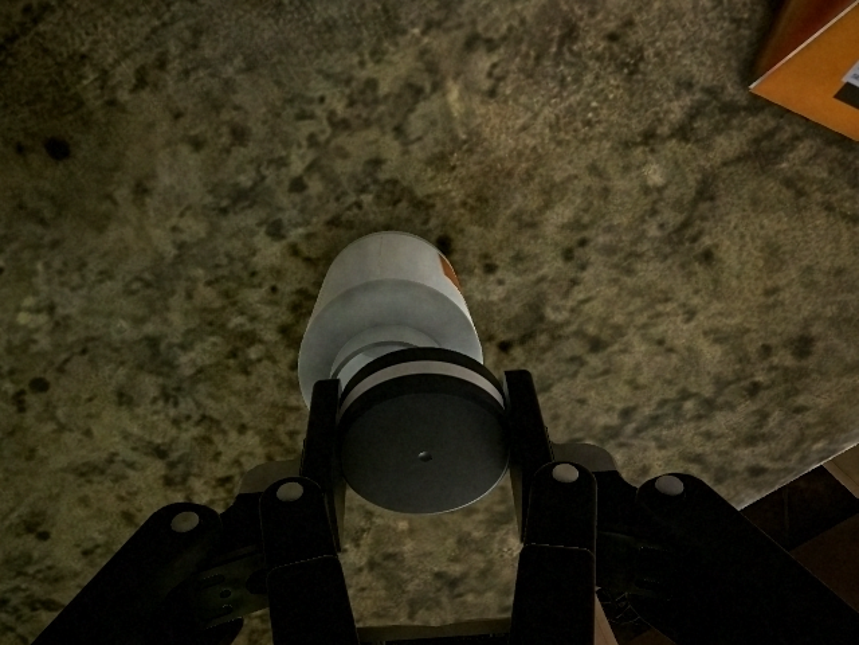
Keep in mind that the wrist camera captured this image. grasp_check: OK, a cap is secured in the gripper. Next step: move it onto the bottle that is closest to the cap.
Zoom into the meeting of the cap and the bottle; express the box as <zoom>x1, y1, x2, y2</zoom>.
<zoom>230, 240, 610, 620</zoom>
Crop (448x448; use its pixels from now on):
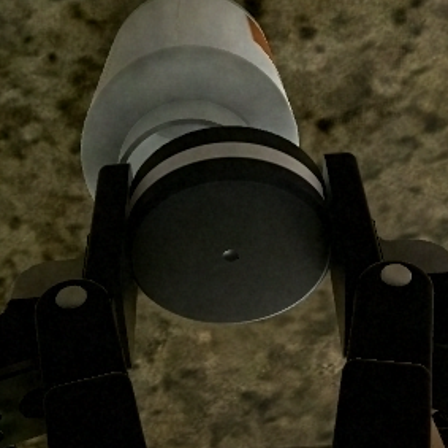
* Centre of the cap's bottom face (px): (227, 203)
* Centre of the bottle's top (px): (190, 191)
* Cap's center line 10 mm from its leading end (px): (229, 239)
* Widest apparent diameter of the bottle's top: 154 px
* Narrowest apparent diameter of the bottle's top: 141 px
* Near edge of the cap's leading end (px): (224, 124)
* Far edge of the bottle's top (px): (194, 261)
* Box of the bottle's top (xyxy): [113, 118, 266, 261]
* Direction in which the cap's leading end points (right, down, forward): [-0.04, -0.58, 0.82]
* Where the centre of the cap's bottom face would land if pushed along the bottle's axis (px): (226, 191)
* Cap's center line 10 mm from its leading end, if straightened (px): (229, 224)
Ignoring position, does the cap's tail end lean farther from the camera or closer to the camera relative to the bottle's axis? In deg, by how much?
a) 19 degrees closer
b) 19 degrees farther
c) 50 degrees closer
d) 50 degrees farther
b
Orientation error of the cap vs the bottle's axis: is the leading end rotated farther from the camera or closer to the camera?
Closer
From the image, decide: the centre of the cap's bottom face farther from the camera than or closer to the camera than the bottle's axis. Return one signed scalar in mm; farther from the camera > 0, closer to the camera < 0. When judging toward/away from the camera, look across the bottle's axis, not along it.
0
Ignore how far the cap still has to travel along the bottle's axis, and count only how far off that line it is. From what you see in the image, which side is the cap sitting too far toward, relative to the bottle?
The right
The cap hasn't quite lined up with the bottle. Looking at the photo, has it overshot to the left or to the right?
It has overshot to the right.
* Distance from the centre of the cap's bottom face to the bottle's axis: 7 mm
